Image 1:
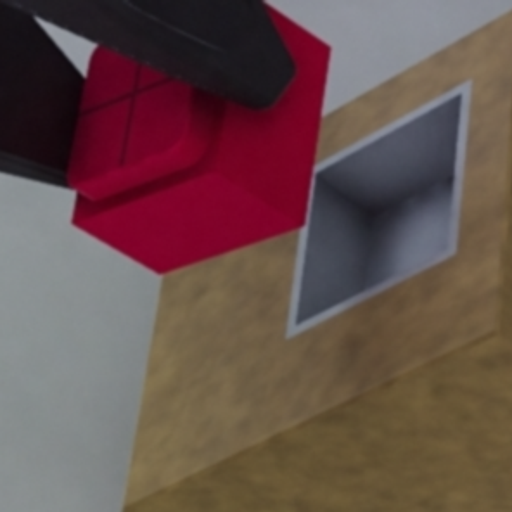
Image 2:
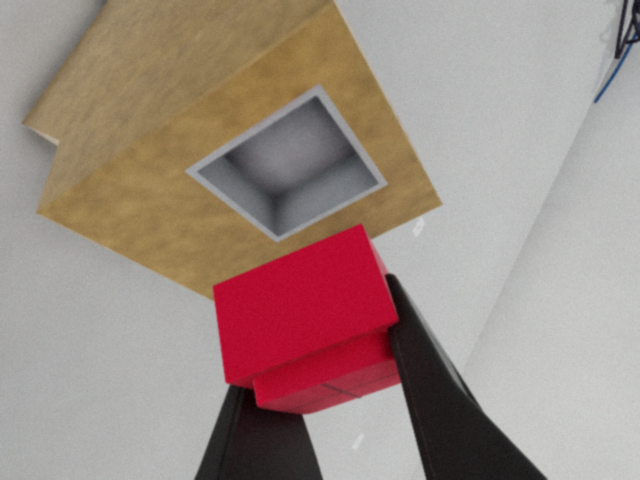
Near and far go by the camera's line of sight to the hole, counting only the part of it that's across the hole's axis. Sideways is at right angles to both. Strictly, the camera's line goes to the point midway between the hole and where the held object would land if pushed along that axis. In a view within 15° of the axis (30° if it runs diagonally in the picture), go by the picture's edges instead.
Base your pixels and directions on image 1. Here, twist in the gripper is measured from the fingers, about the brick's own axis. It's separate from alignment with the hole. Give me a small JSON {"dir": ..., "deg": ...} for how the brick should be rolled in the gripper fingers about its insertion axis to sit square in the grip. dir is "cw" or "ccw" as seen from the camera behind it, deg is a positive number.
{"dir": "ccw", "deg": 9.6}
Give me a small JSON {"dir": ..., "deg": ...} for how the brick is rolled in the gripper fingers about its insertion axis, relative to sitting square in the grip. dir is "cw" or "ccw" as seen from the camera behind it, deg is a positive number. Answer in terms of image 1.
{"dir": "cw", "deg": 9.6}
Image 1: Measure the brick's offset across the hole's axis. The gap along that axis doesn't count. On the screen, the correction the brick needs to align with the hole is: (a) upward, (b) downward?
(a) upward
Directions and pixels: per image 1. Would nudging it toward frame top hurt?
No
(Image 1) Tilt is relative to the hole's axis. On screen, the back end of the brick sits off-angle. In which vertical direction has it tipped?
Down
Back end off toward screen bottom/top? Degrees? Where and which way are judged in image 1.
Toward screen bottom, 4.0°
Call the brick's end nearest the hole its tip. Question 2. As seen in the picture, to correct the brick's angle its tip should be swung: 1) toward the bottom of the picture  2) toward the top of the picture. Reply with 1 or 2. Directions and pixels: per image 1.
1
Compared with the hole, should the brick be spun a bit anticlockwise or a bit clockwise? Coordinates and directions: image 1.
anticlockwise
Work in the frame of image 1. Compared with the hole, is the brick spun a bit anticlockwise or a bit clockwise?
clockwise
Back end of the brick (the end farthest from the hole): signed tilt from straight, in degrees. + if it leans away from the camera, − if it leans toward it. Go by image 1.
-6.3°
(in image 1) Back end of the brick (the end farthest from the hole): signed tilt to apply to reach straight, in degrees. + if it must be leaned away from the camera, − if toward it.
6.3°
